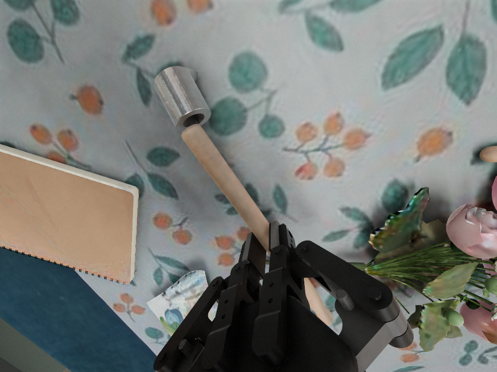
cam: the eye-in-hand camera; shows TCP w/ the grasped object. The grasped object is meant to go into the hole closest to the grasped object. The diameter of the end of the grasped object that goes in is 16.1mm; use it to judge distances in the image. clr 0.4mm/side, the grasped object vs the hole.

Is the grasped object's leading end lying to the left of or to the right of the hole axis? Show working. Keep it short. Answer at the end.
Leading end at [187, 127], hole at [194, 120]
Gap along the axis ≈ 3.2 mm
Pushed straight in, it lands at [185, 123]
Its miss has a component of 8.5 px to the left
Scale that way ≈ 1.39 px/mm
Offset = 8.5 / 1.39 = 6.1 mm
So: left
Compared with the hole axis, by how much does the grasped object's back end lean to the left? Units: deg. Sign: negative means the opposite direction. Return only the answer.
-8
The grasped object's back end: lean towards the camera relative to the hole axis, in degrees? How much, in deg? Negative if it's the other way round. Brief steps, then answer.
If it were straight, the grasped object would be seen about 66° from end-on
It's seen about 85° from end-on
Its back end leans 85 - 66 = 19° further from the camera, so its leading end points nearer to the camera
So: -19
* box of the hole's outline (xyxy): [183, 113, 204, 127]
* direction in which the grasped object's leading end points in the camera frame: [-0.54, -0.79, -0.29]
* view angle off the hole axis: 65°
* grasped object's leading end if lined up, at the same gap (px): [196, 124]
